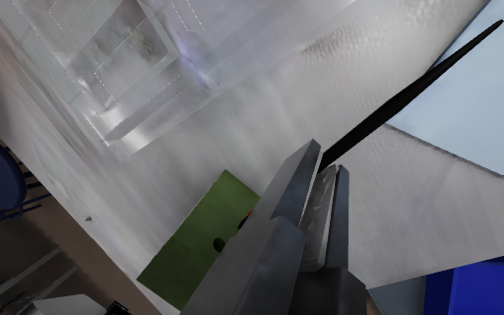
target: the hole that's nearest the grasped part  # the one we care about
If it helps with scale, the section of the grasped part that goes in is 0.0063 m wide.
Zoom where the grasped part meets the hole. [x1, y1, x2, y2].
[180, 180, 280, 280]
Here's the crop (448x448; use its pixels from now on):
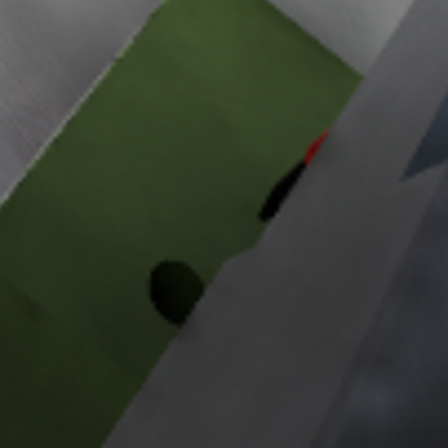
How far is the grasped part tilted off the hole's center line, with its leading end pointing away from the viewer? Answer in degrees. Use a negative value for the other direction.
6
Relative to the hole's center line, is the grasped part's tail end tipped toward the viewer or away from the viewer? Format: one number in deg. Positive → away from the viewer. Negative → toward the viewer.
-6
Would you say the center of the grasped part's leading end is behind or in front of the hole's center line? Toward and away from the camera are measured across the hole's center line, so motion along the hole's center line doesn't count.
Behind
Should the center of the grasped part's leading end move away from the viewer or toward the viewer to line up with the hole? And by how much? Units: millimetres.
Toward, 5 mm
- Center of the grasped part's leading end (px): (262, 216)
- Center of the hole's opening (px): (178, 292)
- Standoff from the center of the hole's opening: 13 mm
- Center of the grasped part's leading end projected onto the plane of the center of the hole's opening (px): (201, 274)
